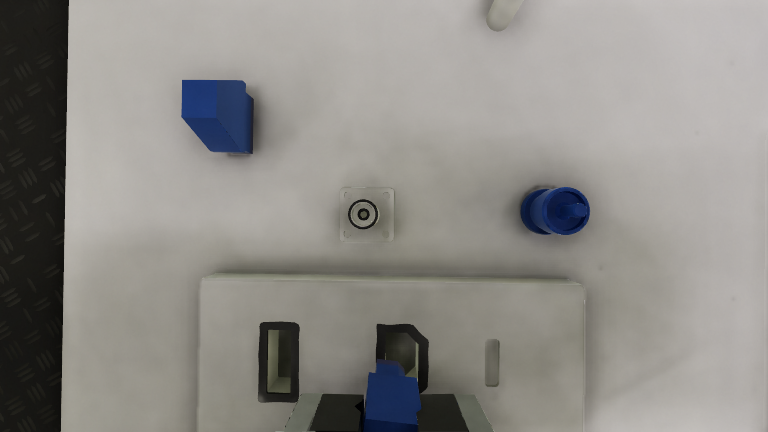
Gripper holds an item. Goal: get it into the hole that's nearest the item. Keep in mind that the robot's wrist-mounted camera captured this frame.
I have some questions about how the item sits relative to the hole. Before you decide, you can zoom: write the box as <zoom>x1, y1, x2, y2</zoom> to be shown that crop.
<zoom>310, 292, 450, 432</zoom>
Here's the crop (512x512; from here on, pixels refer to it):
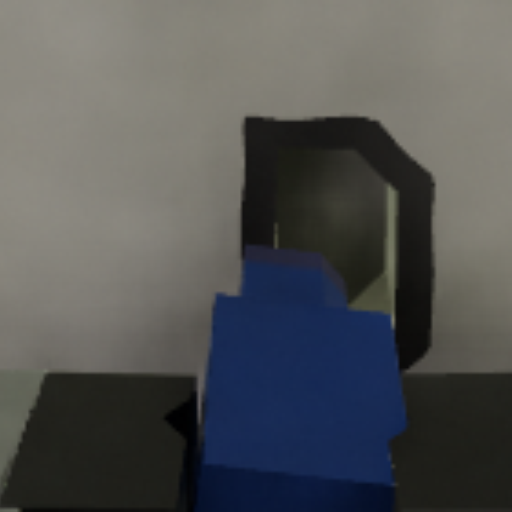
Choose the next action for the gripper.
Swing the item's back end 8 deg toward the viewer, pivoting on its leading end. Shift the item 4.4 mm to the right and 3.8 mm toward the viewer. Then push it straight in.
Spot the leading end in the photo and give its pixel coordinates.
(283, 351)
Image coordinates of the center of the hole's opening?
(336, 261)
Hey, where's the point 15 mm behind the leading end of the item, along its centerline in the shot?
(284, 498)
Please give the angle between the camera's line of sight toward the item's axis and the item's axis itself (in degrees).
34 deg
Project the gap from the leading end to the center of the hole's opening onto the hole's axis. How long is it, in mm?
6.9 mm
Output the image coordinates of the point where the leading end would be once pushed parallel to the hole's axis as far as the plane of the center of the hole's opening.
(283, 308)
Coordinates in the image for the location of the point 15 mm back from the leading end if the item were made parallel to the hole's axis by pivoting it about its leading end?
(281, 467)
